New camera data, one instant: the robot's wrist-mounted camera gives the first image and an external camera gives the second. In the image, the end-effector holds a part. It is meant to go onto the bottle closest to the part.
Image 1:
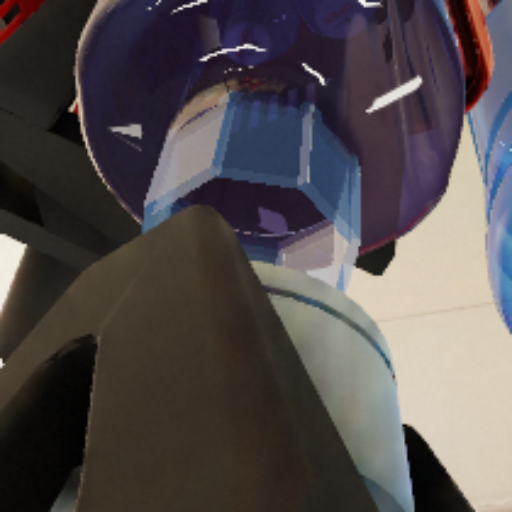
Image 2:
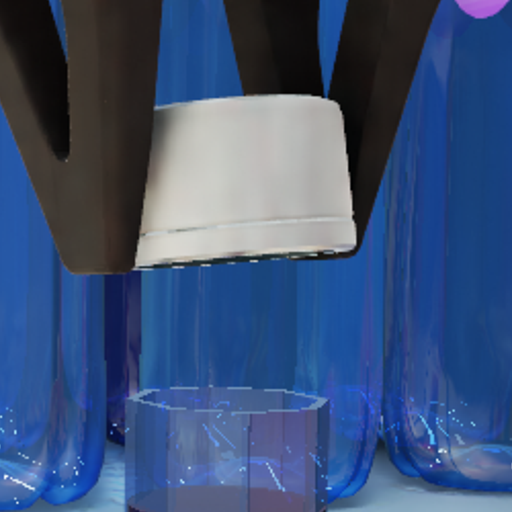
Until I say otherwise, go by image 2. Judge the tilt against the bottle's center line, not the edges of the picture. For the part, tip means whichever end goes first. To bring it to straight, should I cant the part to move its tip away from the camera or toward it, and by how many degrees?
Tip away from the camera, 5°

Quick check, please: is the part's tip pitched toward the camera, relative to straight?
Yes

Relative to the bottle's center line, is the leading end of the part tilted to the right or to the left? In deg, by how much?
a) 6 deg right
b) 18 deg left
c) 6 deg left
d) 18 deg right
a

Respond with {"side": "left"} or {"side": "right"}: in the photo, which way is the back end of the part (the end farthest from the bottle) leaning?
{"side": "left"}

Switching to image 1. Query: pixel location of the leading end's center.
[231, 384]

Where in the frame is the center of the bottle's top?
[246, 256]

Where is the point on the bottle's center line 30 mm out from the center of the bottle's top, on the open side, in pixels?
[213, 488]

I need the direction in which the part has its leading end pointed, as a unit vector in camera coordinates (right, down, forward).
[-0.03, -0.60, 0.80]

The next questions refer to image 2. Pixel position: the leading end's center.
[232, 259]

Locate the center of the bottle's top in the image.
[228, 398]

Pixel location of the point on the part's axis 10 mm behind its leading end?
[225, 183]

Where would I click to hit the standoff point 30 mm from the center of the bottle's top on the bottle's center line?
[232, 168]

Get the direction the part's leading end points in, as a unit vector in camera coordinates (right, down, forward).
[0.08, 1.00, -0.05]

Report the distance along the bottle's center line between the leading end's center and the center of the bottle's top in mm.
18 mm

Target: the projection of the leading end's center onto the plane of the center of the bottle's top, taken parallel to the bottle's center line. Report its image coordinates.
[229, 398]

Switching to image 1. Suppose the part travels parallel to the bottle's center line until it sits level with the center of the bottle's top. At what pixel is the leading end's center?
[249, 258]

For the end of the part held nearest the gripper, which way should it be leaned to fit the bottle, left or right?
left

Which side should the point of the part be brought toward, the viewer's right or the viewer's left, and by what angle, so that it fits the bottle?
The viewer's right, 4°

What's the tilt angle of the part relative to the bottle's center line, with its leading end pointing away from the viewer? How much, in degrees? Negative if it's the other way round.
+7
